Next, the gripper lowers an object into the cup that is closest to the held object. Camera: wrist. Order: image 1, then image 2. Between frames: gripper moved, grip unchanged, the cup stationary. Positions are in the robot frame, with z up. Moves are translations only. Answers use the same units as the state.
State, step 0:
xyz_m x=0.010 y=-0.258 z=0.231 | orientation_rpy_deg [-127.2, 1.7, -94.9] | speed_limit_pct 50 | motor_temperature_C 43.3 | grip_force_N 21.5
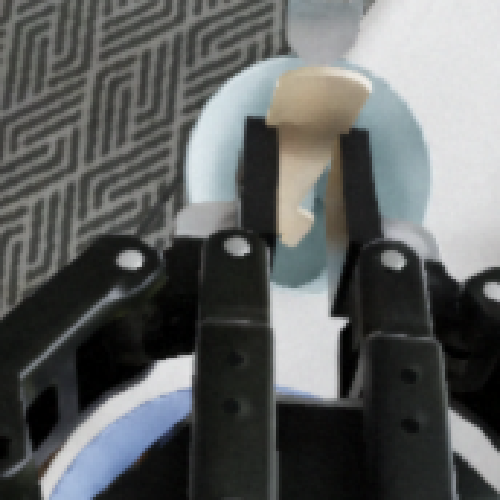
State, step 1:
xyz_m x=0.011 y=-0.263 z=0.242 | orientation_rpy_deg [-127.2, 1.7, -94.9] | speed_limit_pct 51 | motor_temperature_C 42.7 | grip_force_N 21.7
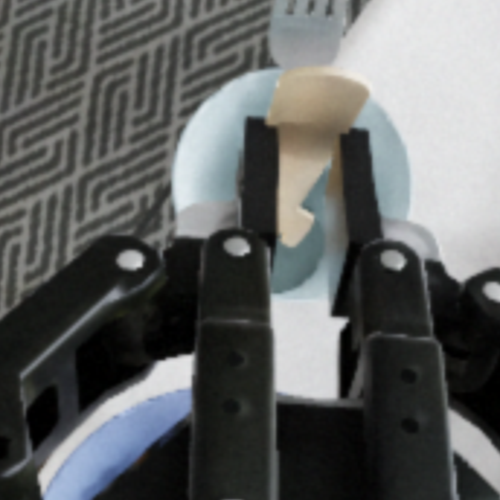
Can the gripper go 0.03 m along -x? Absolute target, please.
x=-0.019 y=-0.263 z=0.242
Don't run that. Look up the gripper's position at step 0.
x=0.010 y=-0.258 z=0.231
